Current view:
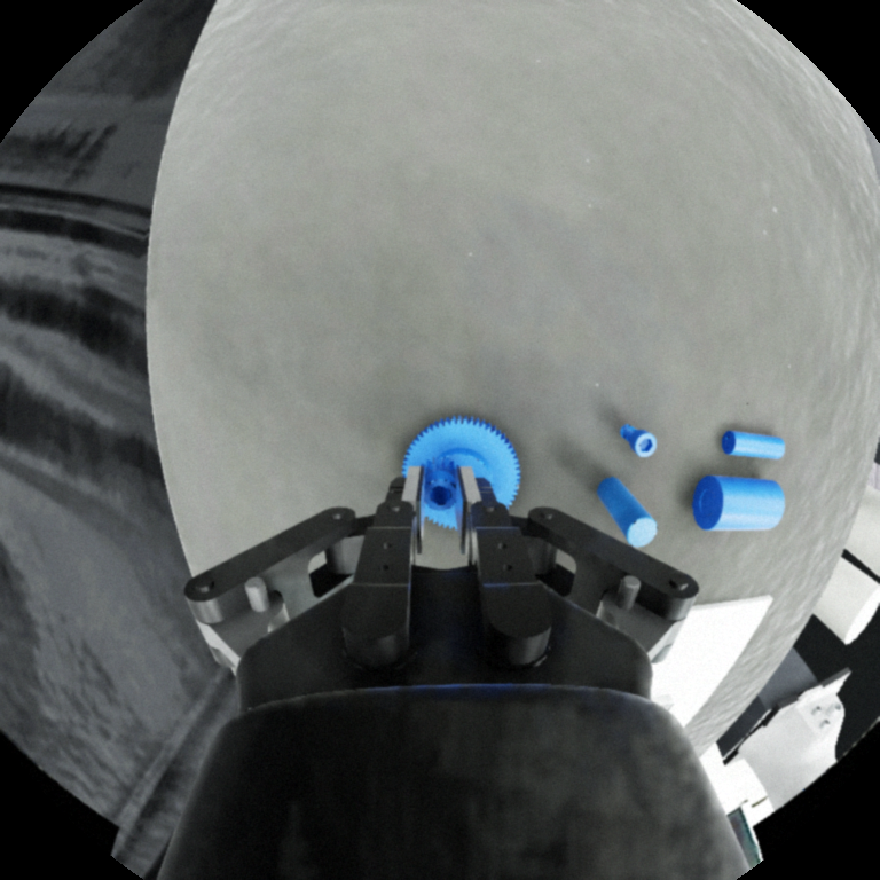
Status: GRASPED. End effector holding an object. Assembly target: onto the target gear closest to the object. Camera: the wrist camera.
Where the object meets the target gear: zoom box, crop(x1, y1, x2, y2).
crop(370, 380, 560, 570)
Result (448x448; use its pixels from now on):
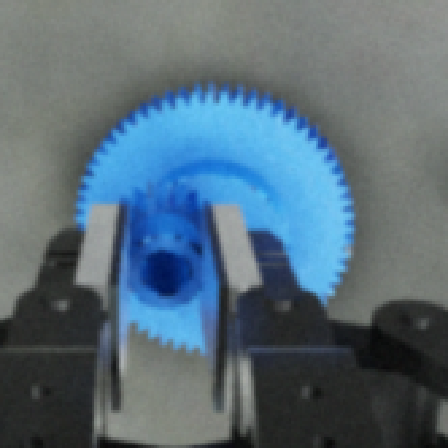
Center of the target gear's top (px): x=211, y=250
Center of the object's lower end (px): x=163, y=229
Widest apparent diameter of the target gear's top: 157 px
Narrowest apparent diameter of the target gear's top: 145 px
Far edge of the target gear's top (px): x=196, y=319
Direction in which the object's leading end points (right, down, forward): [-0.03, -0.29, 0.96]
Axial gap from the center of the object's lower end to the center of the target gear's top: 3 mm
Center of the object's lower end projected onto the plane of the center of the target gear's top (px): x=164, y=225

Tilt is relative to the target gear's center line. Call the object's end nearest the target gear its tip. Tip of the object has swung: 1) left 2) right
1

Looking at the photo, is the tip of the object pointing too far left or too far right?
It's pointing too far left.

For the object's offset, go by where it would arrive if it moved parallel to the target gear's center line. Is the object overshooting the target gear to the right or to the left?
left

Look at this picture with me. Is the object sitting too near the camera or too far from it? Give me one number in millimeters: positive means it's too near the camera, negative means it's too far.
+3 mm

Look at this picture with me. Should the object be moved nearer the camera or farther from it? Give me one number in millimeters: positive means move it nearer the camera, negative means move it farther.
-3 mm
